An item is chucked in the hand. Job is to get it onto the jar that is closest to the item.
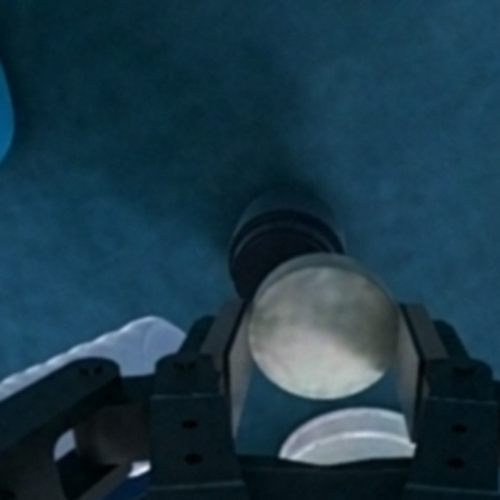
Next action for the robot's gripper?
Tilt the item's back end 4 degrees farther from the camera, pivoting on its leading end. Shift the item 12.4 mm left and 2.6 mm farther from the camera. Then push it straight on.
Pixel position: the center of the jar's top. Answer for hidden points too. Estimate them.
(284, 280)
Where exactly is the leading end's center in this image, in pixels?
(323, 319)
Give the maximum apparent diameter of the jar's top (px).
107
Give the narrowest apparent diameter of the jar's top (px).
94
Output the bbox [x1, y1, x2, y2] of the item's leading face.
[251, 252, 396, 379]
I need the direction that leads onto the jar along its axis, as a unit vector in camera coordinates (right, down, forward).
[-0.01, -0.26, 0.97]
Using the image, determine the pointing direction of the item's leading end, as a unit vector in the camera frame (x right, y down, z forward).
[-0.01, -0.18, 0.98]
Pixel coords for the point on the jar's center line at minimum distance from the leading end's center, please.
(278, 324)
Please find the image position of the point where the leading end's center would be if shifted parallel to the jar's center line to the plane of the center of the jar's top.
(324, 275)
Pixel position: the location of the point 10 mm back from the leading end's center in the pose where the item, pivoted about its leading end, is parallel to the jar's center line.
(323, 339)
